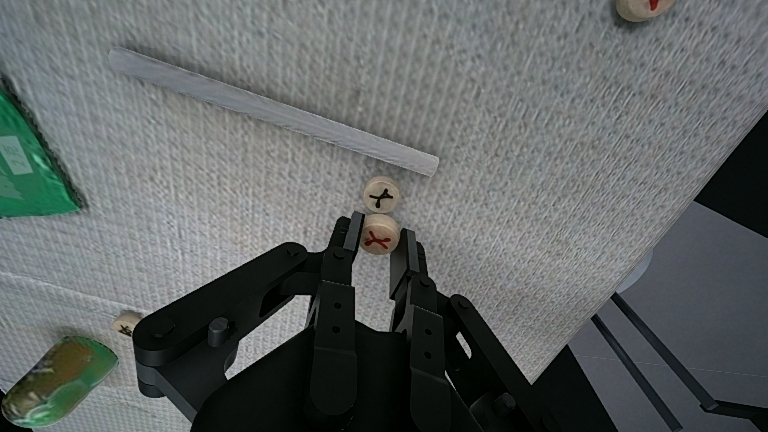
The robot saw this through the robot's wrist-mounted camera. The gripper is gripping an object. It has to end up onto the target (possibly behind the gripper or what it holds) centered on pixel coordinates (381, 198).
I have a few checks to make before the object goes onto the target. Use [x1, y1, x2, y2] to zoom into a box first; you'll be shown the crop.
[330, 150, 440, 260]
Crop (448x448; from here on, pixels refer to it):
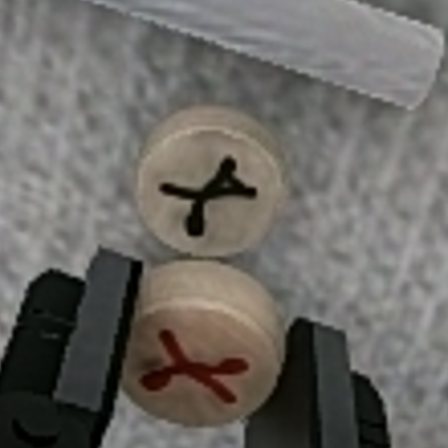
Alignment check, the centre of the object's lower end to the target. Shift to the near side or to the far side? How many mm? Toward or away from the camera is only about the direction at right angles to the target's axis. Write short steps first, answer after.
Leading end at (200, 319), target at (209, 196)
Gap along the axis ≈ 23.2 mm
Pushed straight on, it lands at (207, 243)
Its miss has a component of 46.4 px to the far side
Scale that way ≈ 5.47 px/mm
Offset = 46.4 / 5.47 = 8.5 mm
Final answer: near side, 8.5 mm
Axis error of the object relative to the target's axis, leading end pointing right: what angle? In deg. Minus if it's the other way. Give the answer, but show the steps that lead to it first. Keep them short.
Leading end at (200, 319)
10 mm back along its center line: (194, 365)
If it were straight, that would be at (197, 358)
The difference has a component of 2.6 px left
At about 7.18 px/mm, that's 2.6 / 7.18 = 0.4 mm
Its back end leans asin(0.4 / 10) = 2° that way, so its leading end points right
Final answer: 2
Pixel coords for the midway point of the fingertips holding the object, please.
(194, 366)
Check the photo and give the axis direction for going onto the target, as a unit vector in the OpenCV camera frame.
[0.03, -0.50, 0.86]
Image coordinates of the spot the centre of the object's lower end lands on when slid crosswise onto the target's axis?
(203, 270)
